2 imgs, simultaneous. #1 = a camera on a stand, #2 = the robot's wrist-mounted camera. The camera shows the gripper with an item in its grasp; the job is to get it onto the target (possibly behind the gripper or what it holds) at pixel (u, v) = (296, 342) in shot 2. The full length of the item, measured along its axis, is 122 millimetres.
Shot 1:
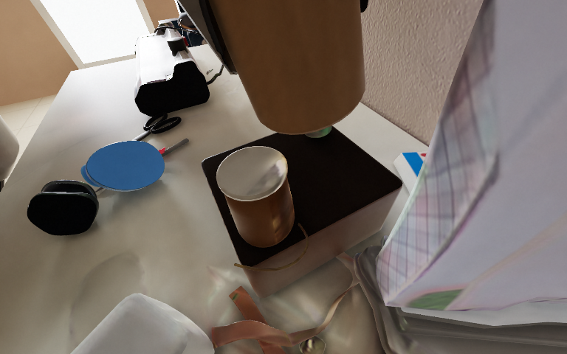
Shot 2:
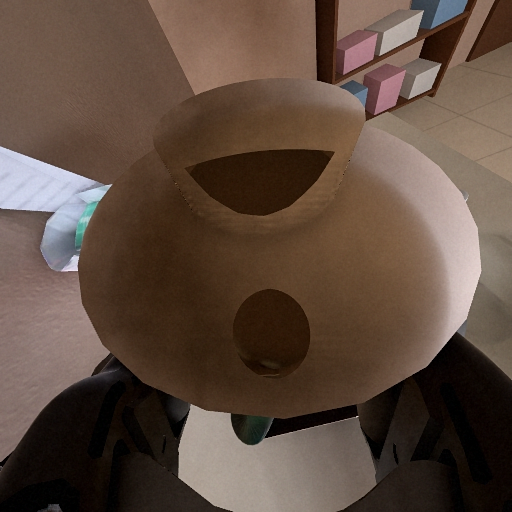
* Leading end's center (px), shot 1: (308, 99)
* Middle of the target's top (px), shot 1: (293, 170)
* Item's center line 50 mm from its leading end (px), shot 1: (286, 10)
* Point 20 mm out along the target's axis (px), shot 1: (292, 154)
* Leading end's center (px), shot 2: (269, 315)
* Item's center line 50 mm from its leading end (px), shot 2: (268, 295)
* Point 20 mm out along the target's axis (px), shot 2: (294, 342)
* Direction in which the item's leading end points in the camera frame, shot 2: [0.09, 0.51, 0.86]
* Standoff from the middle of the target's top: 78.6 mm
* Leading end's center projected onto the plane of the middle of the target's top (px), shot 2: (287, 327)
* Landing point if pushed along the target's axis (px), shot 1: (306, 180)

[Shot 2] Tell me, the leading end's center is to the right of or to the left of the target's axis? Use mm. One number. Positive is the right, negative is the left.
-8.2

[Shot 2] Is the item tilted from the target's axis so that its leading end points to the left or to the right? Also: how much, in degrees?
Left, 14 deg

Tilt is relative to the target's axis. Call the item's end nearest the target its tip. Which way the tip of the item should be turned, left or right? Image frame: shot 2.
It should be turned to the right.

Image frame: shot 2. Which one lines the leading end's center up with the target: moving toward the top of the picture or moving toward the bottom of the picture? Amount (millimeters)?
Down, 15.7 mm

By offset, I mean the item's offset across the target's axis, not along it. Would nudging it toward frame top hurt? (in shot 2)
Yes

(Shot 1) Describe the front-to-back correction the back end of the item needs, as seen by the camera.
Leaning away from the camera
